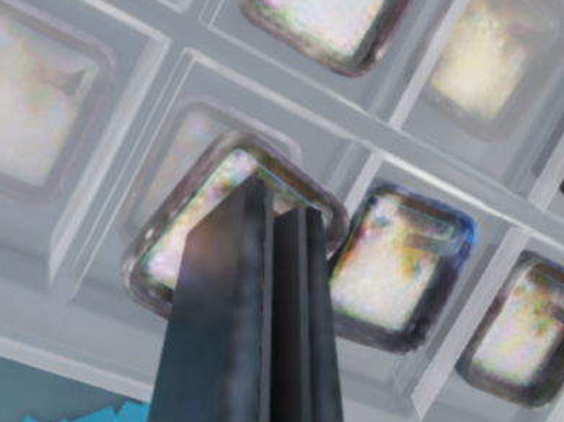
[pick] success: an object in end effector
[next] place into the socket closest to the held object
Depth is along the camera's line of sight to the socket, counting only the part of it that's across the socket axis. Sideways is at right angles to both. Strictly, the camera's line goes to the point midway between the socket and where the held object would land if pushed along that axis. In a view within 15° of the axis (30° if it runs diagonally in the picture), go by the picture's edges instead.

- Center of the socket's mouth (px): (225, 220)
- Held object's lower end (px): (232, 235)
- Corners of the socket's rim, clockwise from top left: (197, 47), (373, 144), (249, 366), (68, 301)
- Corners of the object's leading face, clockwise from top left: (231, 113), (346, 205), (232, 341), (106, 268)
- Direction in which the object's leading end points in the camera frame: [-0.30, -0.33, 0.90]
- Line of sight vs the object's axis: 29°
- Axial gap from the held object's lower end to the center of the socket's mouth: 3 mm
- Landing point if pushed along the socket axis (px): (229, 231)

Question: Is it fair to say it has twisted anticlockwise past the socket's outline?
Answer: No

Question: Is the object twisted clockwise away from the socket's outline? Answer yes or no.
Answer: Yes

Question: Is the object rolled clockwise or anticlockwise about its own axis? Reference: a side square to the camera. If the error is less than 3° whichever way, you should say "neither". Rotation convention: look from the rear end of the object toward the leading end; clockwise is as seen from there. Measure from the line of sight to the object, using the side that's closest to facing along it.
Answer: Anticlockwise

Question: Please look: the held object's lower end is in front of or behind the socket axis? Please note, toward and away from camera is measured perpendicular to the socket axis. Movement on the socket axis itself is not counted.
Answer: Behind

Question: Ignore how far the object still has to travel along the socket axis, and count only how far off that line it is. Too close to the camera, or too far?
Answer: Too far.

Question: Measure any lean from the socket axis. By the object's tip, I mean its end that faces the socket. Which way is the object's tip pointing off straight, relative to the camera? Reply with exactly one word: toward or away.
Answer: toward

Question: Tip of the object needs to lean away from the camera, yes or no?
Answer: Yes
